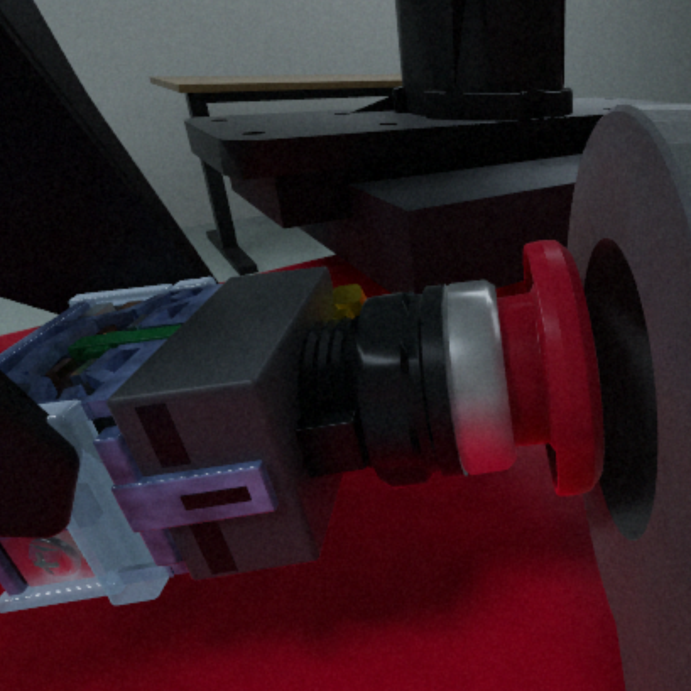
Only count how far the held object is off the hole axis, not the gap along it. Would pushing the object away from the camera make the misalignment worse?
Yes
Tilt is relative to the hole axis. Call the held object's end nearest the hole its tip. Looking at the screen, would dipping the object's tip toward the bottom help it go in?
Yes
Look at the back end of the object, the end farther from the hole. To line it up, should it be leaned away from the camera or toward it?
Toward it
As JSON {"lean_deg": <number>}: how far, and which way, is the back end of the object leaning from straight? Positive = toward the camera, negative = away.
{"lean_deg": -3}
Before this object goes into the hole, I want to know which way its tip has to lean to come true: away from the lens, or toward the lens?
Away from the lens
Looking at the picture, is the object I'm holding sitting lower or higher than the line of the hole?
higher
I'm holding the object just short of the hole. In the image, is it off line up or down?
up
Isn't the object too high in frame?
Yes
